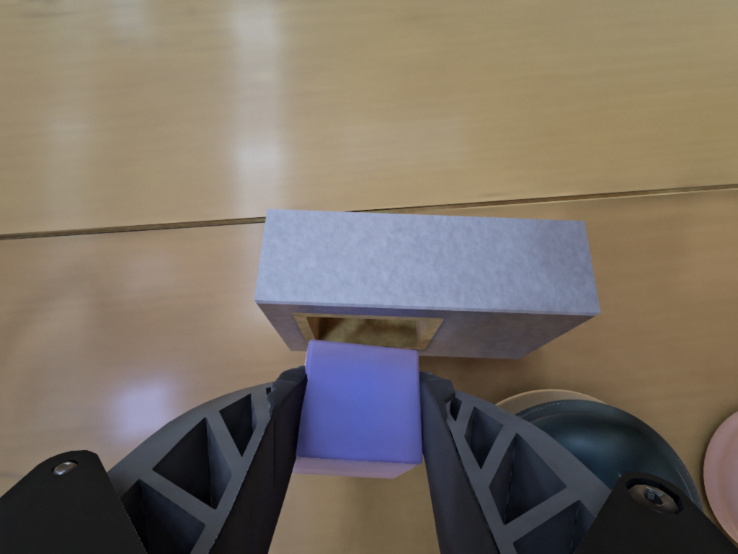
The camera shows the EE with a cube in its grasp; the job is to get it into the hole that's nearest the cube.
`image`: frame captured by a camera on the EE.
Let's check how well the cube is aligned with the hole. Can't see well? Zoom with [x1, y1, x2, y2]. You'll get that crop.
[240, 240, 530, 530]
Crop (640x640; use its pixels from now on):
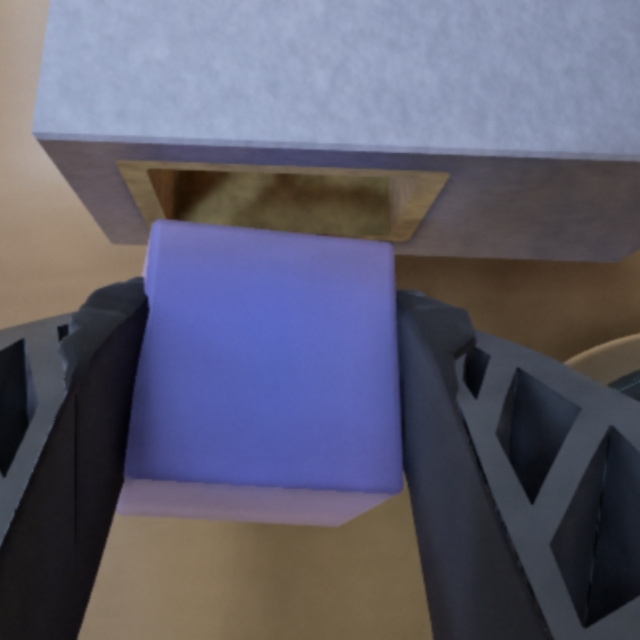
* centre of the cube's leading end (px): (256, 269)
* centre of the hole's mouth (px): (281, 206)
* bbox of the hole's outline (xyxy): [145, 168, 420, 236]
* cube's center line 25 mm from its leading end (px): (248, 471)
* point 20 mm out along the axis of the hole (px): (275, 366)
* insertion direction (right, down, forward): [0.03, -0.93, 0.37]
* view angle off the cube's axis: 68.8°
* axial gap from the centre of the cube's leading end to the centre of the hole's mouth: 7.3 mm
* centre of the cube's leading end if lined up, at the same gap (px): (279, 262)
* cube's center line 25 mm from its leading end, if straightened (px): (247, 474)
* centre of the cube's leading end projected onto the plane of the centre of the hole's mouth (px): (259, 215)

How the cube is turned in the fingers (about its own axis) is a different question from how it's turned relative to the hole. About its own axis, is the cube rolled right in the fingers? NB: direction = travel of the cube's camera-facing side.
yes

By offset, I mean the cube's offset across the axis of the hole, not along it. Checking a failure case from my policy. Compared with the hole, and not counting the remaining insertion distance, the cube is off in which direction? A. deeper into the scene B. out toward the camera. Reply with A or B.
A

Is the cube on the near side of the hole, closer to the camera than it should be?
No

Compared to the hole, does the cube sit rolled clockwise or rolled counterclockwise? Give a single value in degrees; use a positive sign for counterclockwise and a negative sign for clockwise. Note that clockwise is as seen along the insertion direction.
-10.0

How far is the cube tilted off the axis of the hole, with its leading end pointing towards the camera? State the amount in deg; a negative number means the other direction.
-10.6

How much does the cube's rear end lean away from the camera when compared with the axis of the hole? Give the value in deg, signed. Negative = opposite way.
-10.6

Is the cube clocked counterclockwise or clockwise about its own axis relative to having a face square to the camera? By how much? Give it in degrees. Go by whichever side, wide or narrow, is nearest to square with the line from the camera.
clockwise, 9.0°
